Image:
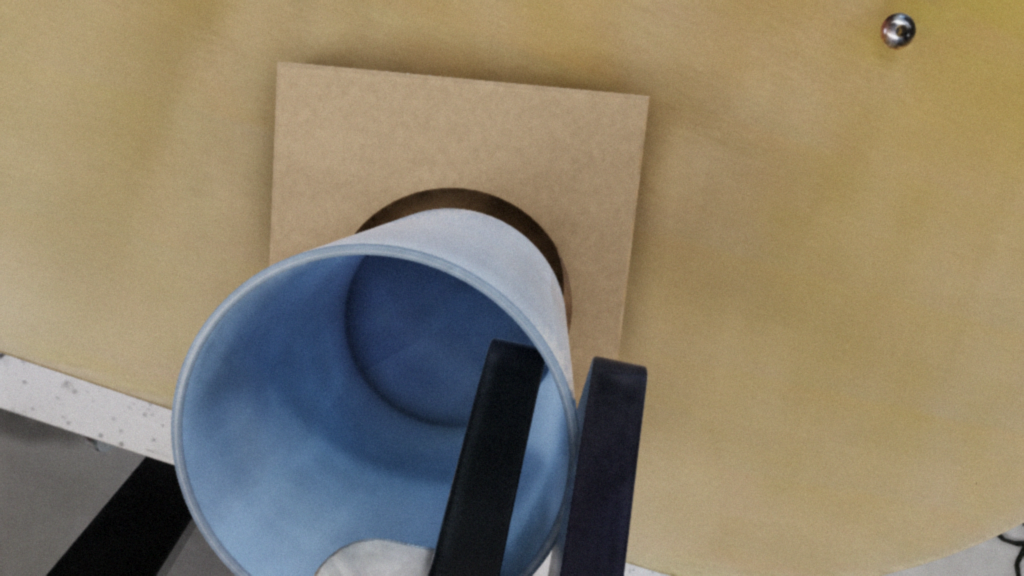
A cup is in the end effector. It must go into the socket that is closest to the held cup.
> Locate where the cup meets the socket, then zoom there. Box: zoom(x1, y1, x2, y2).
zoom(230, 80, 720, 570)
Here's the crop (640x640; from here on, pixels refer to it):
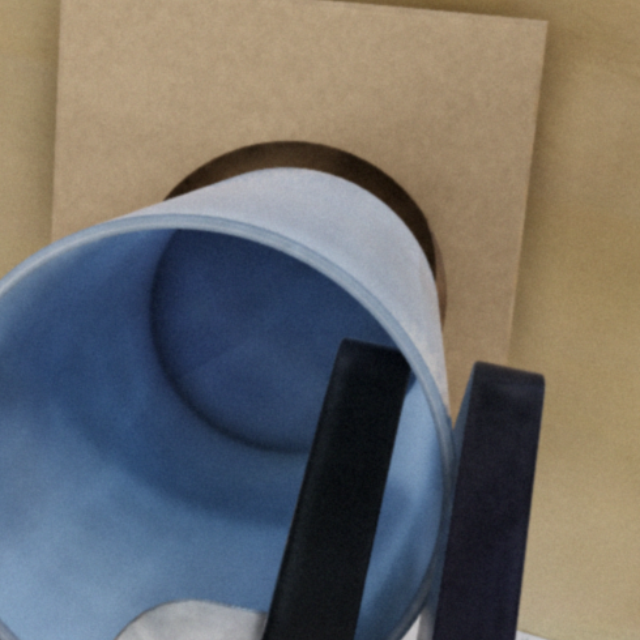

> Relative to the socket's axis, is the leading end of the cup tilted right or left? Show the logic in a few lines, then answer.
Leading end at [290, 314]
50 mm back along its center line: [218, 428]
If it were straight, that would be at [283, 436]
The difference has a component of 65.2 px left
At about 9.91 px/mm, that's 65.2 / 9.91 = 6.6 mm
Its rear end leans asin(6.6 / 50) = 8° that way, so its leading end points right
Final answer: Right

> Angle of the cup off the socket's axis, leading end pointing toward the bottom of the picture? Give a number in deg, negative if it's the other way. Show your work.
Leading end at [290, 314]
50 mm back along its center line: [218, 428]
If it were straight, that would be at [283, 436]
The difference has a component of 8.0 px toward the top of the picture
At about 9.37 px/mm, that's 8.0 / 9.37 = 0.9 mm
Its rear end leans asin(0.9 / 50) = 1° that way, so its leading end points toward the bottom of the picture
Final answer: 1

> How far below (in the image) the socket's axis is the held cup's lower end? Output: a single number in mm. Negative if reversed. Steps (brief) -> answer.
Leading end at [290, 314], socket at [289, 298]
Gap along the axis ≈ 8.9 mm
Pushed straight in, it lands at [291, 299]
Its miss has a component of 0.9 px toward the bottom of the picture
Scale that way ≈ 6.6 px/mm
Offset = 0.9 / 6.6 = 0.1 mm
Final answer: 0.1
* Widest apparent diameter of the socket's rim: 317 px
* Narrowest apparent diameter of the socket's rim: 305 px
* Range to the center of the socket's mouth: 18.4 cm
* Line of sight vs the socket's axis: 14 degrees
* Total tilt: 8 degrees
